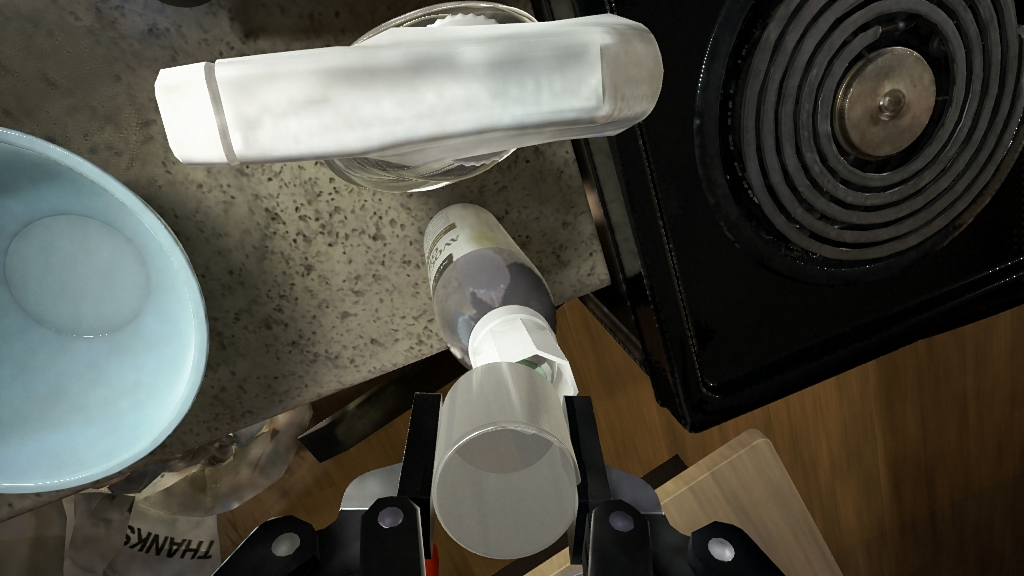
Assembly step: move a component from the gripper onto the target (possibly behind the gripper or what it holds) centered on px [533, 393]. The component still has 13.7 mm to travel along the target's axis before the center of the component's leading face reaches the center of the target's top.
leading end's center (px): [502, 420]
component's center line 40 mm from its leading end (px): [506, 492]
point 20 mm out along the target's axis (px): [548, 426]
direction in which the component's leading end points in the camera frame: [-0.04, -0.18, 0.98]
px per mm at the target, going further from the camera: 2.7
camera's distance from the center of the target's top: 18.6 cm
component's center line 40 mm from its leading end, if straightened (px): [531, 512]
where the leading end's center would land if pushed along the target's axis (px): [495, 397]
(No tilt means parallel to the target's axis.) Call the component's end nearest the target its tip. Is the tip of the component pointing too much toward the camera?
No
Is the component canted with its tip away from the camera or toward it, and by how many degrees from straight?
Tip away from the camera, 10°
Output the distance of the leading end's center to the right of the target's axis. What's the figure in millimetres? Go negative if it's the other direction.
-11.6
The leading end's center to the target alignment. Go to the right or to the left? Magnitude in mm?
right, 11.6 mm
